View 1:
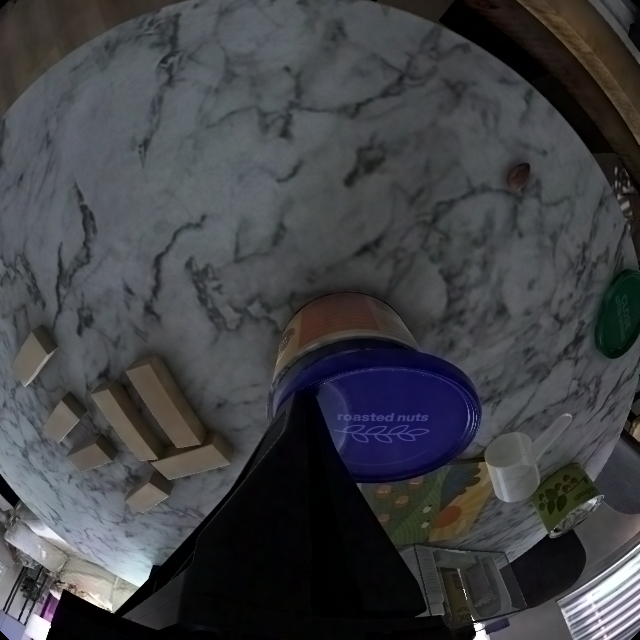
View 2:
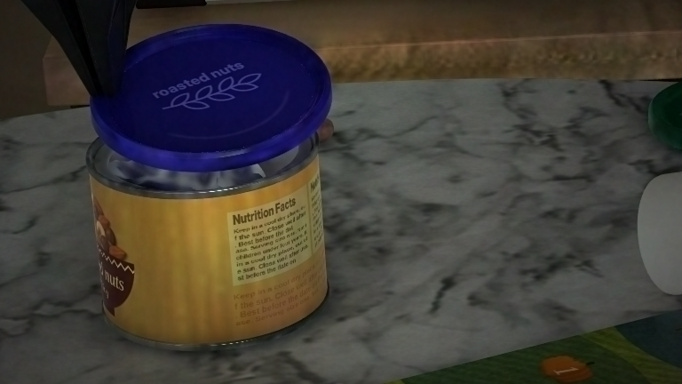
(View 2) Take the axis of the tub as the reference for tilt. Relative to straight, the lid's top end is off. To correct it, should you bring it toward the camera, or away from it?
away
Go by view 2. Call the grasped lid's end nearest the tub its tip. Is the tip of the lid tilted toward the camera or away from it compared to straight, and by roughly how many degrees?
Away from the camera, 13°
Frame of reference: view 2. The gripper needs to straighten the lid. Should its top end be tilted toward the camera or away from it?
away
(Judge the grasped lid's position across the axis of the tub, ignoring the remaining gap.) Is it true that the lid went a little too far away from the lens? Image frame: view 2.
Yes
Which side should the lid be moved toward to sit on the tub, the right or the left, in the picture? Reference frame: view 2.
left
